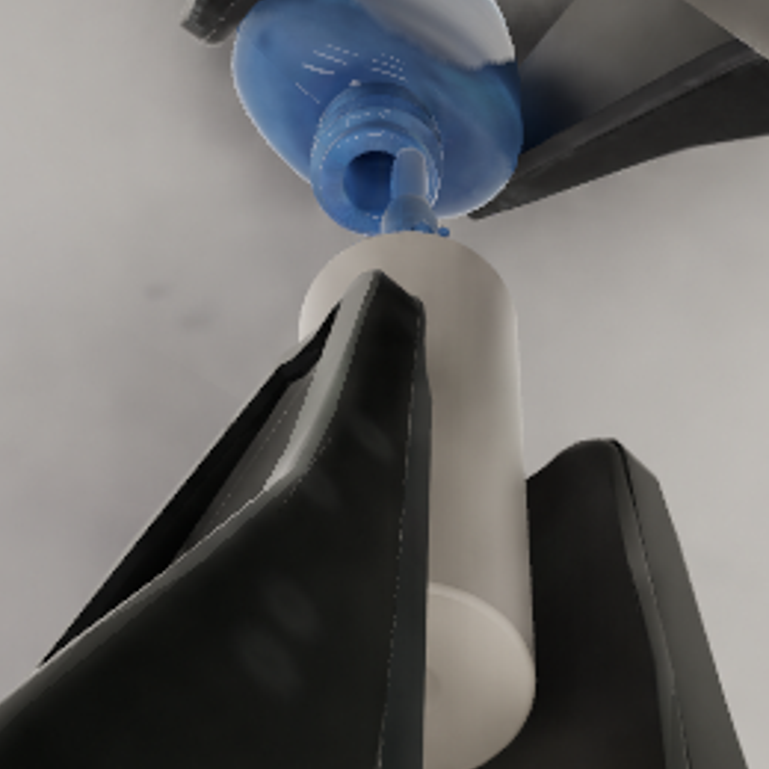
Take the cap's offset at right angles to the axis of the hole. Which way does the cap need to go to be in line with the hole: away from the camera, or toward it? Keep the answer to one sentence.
It needs to go away from the camera.
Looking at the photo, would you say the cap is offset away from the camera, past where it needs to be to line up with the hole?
No
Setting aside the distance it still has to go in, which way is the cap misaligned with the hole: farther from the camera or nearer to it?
Nearer
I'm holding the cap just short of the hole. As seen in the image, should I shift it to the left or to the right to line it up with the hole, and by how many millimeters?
To the left, 3 mm
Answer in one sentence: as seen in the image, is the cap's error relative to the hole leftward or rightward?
Its error is rightward.
